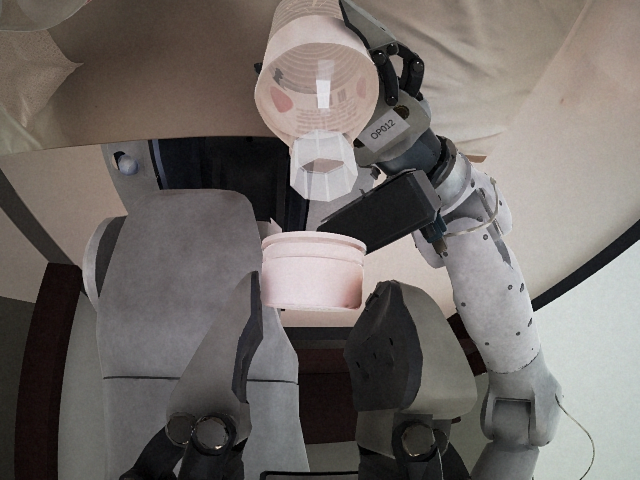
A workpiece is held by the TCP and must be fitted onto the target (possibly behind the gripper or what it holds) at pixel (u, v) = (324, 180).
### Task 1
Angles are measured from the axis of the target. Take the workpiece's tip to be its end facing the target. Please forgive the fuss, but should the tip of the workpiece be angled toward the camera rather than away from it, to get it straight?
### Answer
No
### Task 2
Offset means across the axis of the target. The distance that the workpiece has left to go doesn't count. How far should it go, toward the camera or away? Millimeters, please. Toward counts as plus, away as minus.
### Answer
-4.9 mm
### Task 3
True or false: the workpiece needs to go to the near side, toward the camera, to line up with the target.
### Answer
False
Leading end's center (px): x=314, y=247
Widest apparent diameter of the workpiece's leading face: 104 px
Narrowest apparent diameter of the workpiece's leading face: 27 px
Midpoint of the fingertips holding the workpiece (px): x=312, y=272
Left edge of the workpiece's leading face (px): x=263, y=245
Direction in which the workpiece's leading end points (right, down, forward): [0.05, -0.96, 0.28]
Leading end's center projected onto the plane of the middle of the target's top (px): x=310, y=172
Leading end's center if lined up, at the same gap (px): x=330, y=253
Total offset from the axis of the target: 7.1 mm
